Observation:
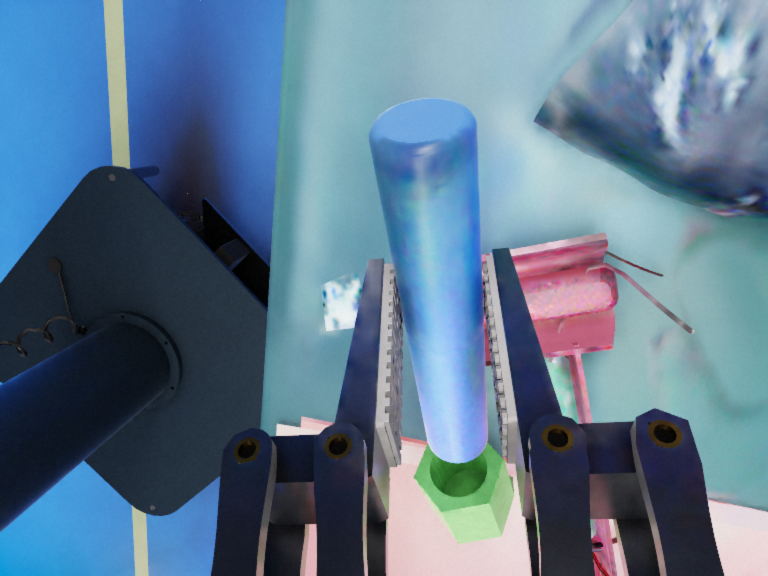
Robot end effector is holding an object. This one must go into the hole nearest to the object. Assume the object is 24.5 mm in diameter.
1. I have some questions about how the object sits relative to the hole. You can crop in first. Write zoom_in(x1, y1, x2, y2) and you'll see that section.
zoom_in(310, 280, 580, 550)
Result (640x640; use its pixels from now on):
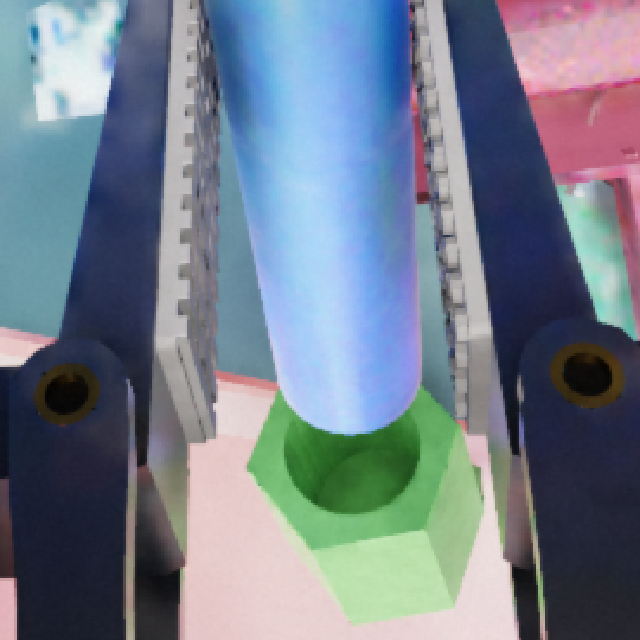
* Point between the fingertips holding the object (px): [309, 21]
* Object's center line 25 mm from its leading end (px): [340, 294]
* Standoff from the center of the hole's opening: 24.5 mm
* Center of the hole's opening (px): [351, 446]
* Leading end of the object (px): [349, 373]
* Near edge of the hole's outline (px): [377, 510]
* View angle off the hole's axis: 25°
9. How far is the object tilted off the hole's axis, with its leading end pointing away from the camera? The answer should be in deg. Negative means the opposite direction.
0
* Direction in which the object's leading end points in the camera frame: [0.15, 0.70, 0.70]
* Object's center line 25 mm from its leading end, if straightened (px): [321, 301]
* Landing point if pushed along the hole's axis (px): [372, 433]
